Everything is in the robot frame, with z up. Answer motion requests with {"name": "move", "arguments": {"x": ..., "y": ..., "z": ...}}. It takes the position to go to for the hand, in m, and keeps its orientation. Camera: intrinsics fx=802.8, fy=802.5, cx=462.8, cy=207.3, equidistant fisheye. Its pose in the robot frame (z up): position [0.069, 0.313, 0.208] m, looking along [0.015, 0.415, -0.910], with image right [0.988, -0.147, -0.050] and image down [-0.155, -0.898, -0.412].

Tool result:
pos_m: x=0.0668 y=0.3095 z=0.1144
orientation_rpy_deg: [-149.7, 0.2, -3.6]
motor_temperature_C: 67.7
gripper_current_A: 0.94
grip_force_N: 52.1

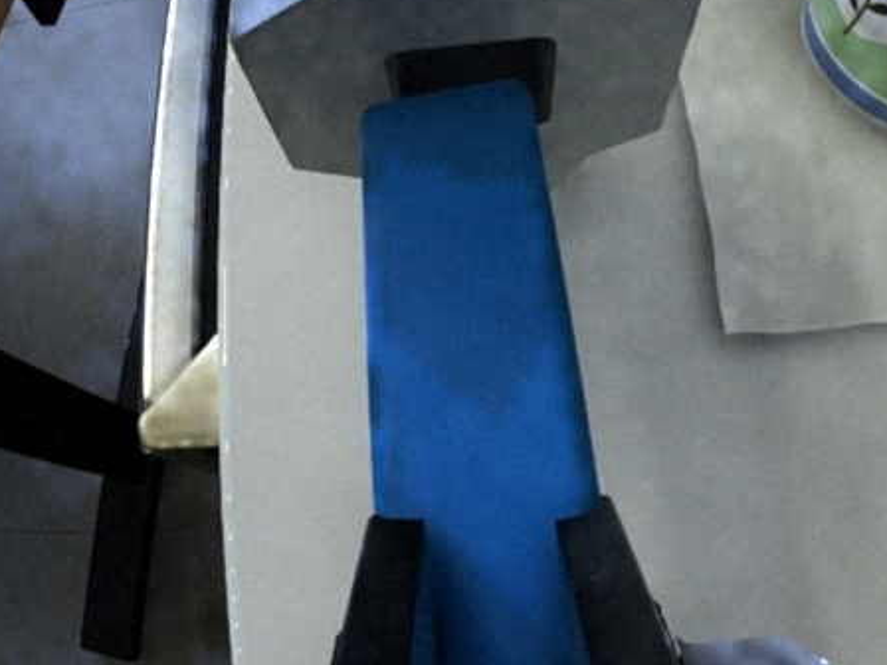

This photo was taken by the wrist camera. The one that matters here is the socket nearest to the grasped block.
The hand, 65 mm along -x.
{"name": "move", "arguments": {"x": 0.0018, "y": 0.3095, "z": 0.1144}}
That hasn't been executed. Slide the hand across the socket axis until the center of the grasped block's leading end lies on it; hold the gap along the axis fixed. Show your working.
Now at x=0.0668 y=0.3095 z=0.1144
Move by x=0.0036 y=-0.0002 z=-0.0004
x: 0.0668 + 0.0036 = 0.0704
y: 0.3095 - 0.0002 = 0.3093
z: 0.1144 - 0.0004 = 0.1140
=> {"name": "move", "arguments": {"x": 0.0704, "y": 0.3093, "z": 0.1140}}
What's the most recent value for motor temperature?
67.7 C
